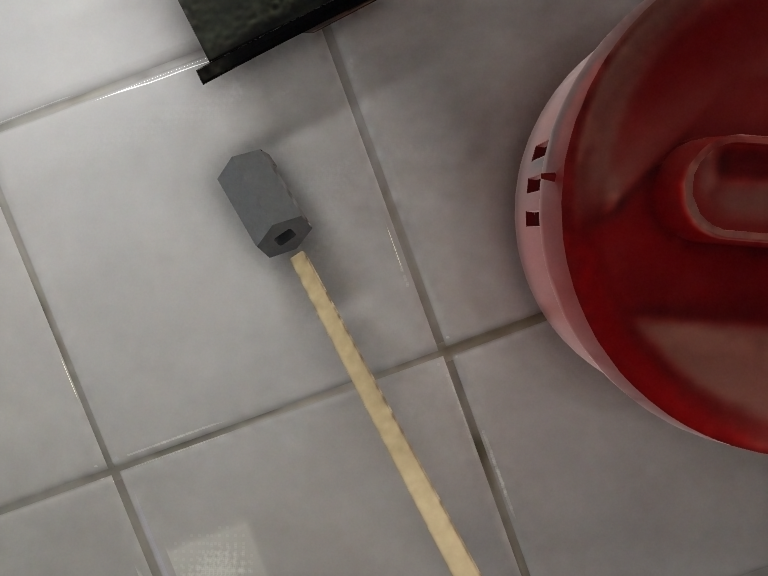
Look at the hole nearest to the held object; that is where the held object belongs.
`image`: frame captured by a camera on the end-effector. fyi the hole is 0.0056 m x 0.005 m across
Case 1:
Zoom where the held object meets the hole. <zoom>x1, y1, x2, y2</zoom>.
<zoom>240, 210, 380, 350</zoom>
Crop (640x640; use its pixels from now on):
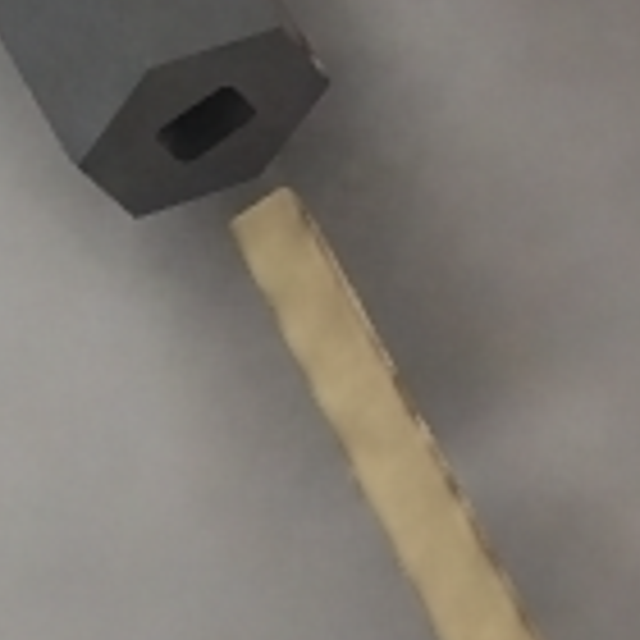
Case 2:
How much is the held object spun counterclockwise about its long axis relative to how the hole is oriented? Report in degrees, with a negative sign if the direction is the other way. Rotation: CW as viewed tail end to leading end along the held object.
0
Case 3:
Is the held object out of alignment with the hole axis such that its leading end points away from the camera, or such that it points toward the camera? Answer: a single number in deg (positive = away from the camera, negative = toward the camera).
15
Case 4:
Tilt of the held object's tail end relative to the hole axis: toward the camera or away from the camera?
toward
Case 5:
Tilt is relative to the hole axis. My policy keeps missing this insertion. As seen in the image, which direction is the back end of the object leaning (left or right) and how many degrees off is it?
Left, 2 degrees
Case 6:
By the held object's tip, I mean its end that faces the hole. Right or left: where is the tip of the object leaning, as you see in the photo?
right
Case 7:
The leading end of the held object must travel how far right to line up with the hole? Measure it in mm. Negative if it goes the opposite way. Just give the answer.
-0.3
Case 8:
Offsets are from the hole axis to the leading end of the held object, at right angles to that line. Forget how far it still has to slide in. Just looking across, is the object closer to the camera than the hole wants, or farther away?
farther away
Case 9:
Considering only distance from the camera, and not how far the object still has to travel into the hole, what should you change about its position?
Move it closer to the camera
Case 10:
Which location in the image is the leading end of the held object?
[270, 222]
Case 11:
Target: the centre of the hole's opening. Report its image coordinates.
[206, 124]
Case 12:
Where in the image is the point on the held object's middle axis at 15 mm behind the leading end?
[358, 387]
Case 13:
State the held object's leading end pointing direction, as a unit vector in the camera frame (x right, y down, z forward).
[-0.40, -0.65, 0.65]
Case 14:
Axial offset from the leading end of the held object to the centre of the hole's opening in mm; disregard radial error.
6.9 mm
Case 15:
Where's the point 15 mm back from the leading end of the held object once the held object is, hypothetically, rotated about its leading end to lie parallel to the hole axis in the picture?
[387, 415]
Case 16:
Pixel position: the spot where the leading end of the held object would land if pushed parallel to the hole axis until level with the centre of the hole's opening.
[219, 137]
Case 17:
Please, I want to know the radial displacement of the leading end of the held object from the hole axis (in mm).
2.0
